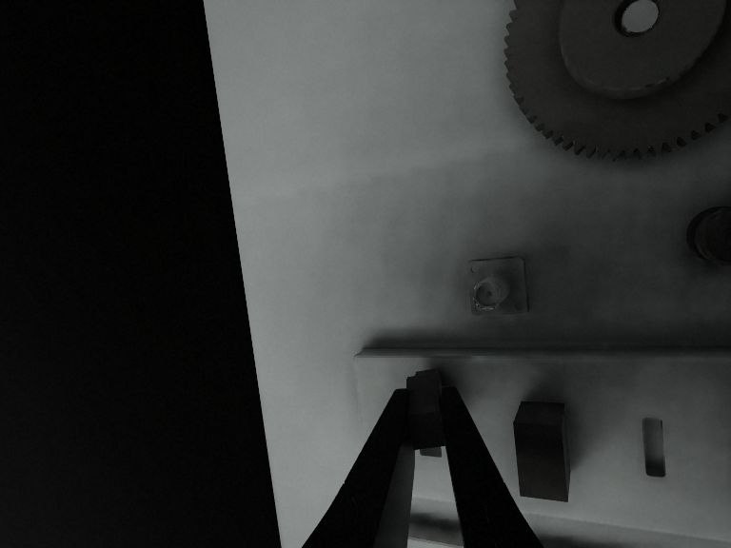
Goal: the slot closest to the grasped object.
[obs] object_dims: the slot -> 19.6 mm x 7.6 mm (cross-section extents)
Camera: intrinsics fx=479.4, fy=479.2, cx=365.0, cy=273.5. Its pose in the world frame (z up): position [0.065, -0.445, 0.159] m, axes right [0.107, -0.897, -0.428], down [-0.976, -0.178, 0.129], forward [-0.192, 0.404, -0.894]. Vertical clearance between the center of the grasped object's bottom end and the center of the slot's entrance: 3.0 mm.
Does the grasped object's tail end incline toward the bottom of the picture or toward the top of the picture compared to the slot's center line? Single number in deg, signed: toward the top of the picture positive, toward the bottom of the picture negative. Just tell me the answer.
3
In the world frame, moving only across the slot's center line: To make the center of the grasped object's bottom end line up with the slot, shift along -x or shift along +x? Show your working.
Move right ≈ -2.2 mm, along [0.12, -0.99, 0.00]
Move toward the bottom of the picture ≈ 12.0 mm, along [-0.99, -0.12, 0.00]
x: -2.2 × 0.12 + 12.0 × -0.99 = -12.1 mm
=> -x
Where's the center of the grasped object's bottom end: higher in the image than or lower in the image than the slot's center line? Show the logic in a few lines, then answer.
Leading end at (432, 398), slot at (427, 428)
Gap along the axis ≈ 3.0 mm
Pushed straight in, it lands at (435, 394)
Its miss has a component of 34.7 px toward the top of the picture
Scale that way ≈ 2.88 px/mm
Offset = 34.7 / 2.88 = 12.0 mm
=> Higher
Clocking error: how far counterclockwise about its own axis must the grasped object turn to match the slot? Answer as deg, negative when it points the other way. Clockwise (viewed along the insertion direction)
-6
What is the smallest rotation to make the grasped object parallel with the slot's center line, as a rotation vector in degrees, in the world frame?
[-14, -5, 0]
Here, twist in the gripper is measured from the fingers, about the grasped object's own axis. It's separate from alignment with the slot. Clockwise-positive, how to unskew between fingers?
+6°
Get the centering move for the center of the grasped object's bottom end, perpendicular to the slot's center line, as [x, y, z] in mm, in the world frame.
[-12.2, 0.7, 0.0]
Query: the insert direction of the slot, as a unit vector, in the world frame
[0.00, 0.00, -1.00]
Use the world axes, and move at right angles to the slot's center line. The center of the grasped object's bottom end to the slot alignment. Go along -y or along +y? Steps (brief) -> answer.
Move right ≈ -2.2 mm, along [0.12, -0.99, 0.00]
Move toward the bottom of the picture ≈ 12.0 mm, along [-0.99, -0.12, 0.00]
y: -2.2 × -0.99 + 12.0 × -0.12 = 0.7 mm
=> +y
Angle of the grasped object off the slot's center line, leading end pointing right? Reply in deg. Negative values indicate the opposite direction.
-14
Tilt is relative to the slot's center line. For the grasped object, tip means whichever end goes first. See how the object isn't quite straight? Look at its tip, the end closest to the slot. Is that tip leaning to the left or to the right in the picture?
Left
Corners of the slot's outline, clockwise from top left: (413, 399), (435, 400), (442, 457), (420, 455)
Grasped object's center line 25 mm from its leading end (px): (426, 429)
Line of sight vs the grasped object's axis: 20°
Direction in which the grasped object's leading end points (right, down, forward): [0.19, -0.09, 0.98]
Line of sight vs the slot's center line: 31°
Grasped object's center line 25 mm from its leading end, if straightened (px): (404, 430)
